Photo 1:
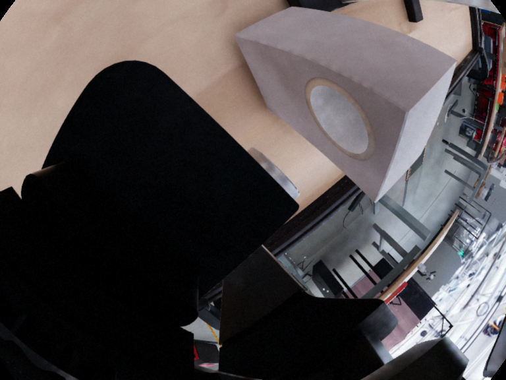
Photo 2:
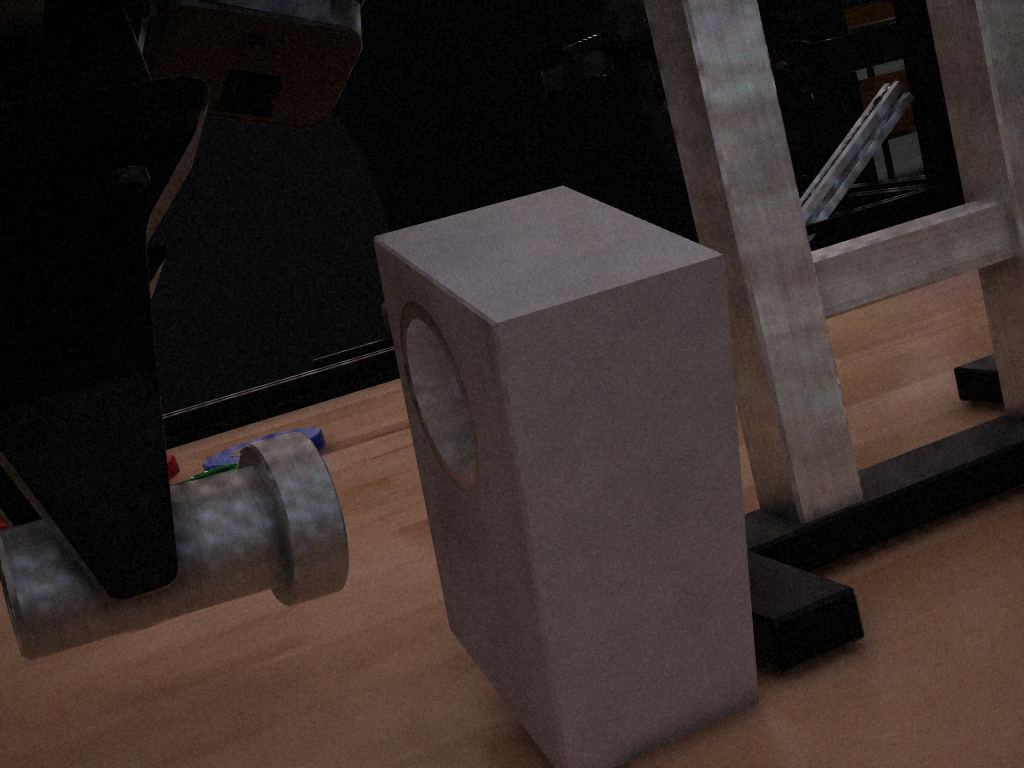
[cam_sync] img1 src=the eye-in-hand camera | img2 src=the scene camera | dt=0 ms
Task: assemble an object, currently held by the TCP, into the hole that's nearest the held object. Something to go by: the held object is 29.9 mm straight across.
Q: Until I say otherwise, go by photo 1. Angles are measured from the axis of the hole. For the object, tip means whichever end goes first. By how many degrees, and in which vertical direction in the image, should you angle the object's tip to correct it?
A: 8° down
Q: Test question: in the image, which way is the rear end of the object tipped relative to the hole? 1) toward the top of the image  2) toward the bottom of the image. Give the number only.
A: 2
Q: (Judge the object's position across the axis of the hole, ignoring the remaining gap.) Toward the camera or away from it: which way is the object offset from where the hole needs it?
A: Away
